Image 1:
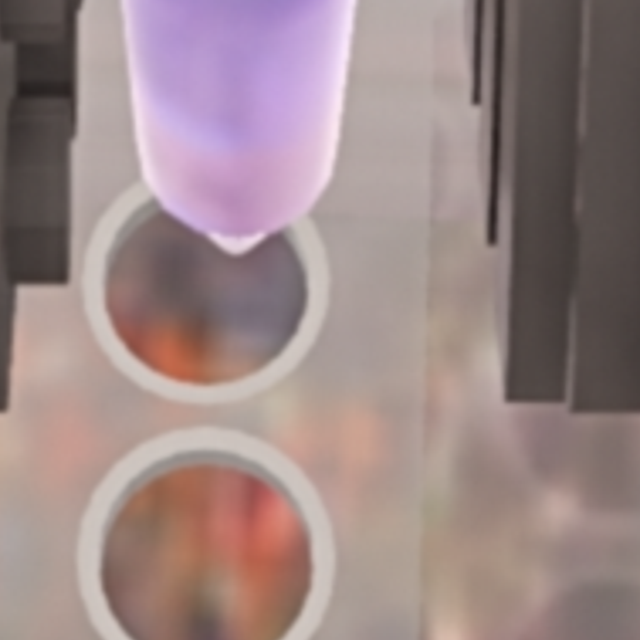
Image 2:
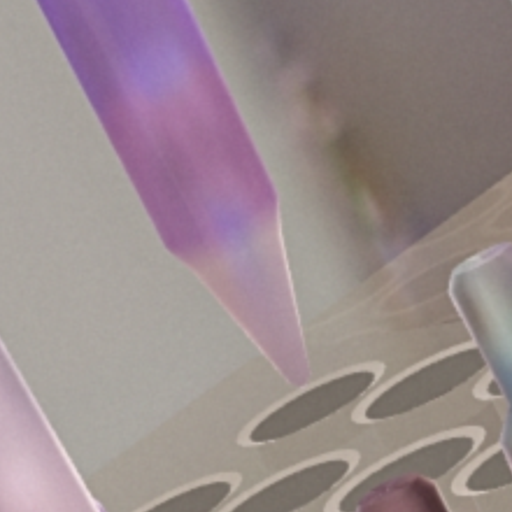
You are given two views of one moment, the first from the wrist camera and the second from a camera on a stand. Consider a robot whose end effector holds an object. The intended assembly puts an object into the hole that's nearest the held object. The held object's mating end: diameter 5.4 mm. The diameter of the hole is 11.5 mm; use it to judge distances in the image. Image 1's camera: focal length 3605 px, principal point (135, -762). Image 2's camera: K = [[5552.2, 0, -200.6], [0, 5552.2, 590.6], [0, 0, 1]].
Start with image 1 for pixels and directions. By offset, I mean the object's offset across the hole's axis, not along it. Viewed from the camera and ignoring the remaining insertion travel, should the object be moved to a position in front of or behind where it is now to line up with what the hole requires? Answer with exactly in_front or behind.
in_front

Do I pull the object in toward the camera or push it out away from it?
Pull it in toward the camera, 1.9 mm.

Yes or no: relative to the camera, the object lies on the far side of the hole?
Yes

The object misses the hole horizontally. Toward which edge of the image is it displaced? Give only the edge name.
right

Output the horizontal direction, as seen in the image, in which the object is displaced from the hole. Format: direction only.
right
